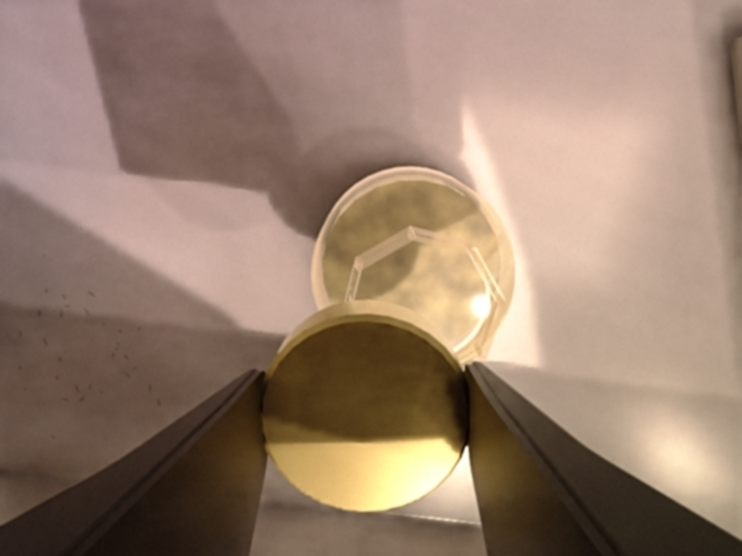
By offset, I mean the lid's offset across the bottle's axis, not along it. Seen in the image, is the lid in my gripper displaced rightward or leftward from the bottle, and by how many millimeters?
Leftward, 11.9 mm
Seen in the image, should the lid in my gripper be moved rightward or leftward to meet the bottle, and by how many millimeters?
Rightward, 11.9 mm
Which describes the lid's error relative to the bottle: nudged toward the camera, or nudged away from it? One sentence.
It's nudged away from the camera.
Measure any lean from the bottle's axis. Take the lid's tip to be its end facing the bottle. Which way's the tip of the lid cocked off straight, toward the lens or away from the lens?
Away
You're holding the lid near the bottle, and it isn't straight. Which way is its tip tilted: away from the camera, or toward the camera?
away
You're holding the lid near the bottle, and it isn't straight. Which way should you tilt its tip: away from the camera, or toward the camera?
toward
